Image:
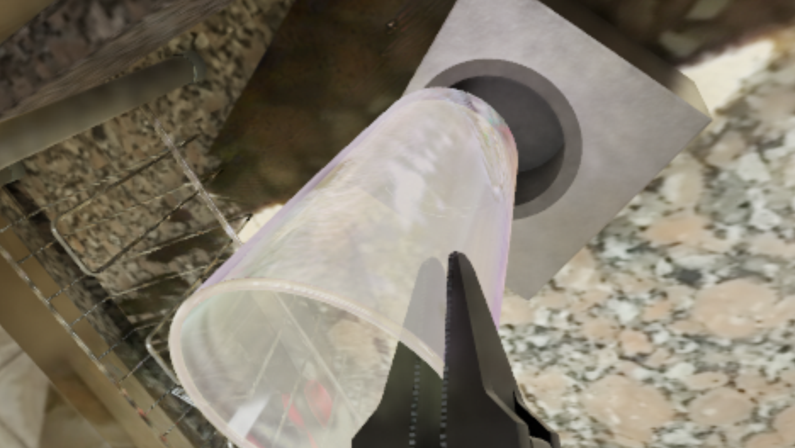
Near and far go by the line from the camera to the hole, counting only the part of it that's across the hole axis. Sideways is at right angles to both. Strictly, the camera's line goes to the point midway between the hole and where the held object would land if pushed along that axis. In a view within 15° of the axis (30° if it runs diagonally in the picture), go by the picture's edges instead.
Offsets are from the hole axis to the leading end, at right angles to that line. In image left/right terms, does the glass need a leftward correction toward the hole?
No
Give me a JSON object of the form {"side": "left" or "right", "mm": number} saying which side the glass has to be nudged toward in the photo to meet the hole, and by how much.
{"side": "right", "mm": 14}
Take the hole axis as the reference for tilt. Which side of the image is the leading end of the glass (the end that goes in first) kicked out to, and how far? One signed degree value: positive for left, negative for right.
3°
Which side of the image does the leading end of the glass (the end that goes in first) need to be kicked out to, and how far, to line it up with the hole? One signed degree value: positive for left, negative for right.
-3°
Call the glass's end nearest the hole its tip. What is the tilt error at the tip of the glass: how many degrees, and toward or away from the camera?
3° toward the camera
